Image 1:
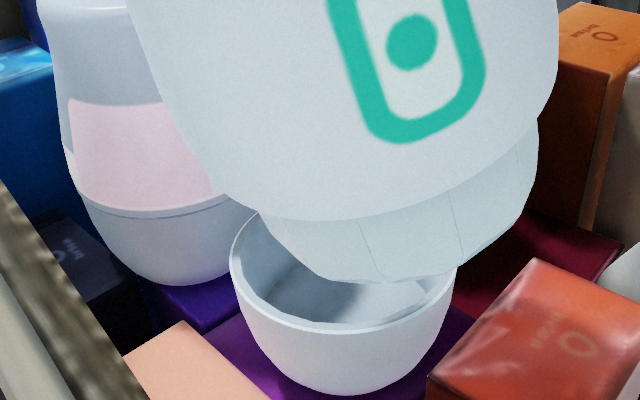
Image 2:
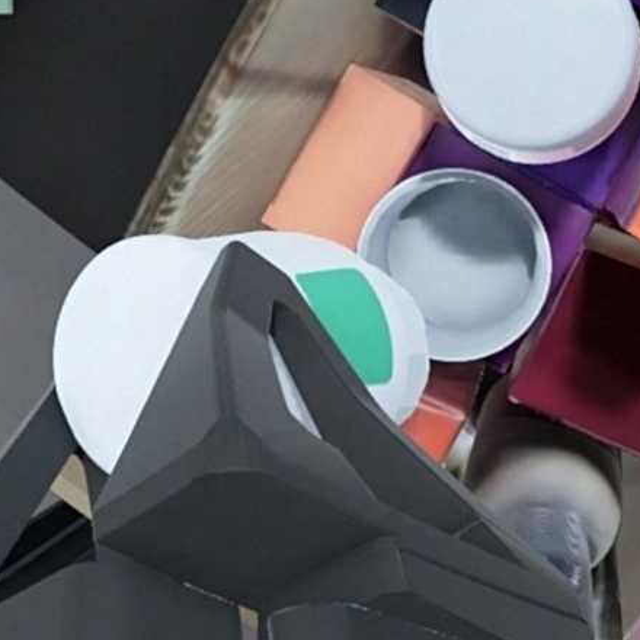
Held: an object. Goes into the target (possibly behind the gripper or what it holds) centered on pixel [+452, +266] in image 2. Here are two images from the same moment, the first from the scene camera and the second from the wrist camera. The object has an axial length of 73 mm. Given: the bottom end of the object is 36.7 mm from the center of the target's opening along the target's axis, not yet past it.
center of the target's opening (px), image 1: (342, 248)
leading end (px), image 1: (395, 175)
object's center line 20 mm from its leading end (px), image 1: (366, 85)
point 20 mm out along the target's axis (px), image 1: (339, 177)
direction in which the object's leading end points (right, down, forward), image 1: [0.30, 0.65, 0.70]
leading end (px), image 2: (341, 354)
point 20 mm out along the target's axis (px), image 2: (442, 278)
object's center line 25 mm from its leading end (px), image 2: (285, 357)
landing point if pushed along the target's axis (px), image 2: (374, 322)
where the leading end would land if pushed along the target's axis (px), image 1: (393, 326)

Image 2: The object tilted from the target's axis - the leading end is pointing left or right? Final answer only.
right

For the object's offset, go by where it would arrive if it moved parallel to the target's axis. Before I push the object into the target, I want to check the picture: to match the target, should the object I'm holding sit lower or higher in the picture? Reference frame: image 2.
higher

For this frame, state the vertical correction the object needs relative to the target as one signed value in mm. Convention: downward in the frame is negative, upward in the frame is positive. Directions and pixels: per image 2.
+16.5 mm

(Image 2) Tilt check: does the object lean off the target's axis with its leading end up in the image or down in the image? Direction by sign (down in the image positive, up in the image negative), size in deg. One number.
+11

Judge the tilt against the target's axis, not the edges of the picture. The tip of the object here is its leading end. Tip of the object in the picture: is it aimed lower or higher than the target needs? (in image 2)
lower

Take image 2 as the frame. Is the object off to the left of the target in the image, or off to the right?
It's off to the left.

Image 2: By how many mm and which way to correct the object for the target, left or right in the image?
21.5 mm right

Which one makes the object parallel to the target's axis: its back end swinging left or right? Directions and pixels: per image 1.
right

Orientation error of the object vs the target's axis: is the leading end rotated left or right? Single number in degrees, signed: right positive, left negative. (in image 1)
+14

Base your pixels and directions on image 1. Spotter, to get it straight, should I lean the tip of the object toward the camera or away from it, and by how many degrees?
Toward the camera, 12°

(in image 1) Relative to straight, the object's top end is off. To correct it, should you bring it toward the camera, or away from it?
away
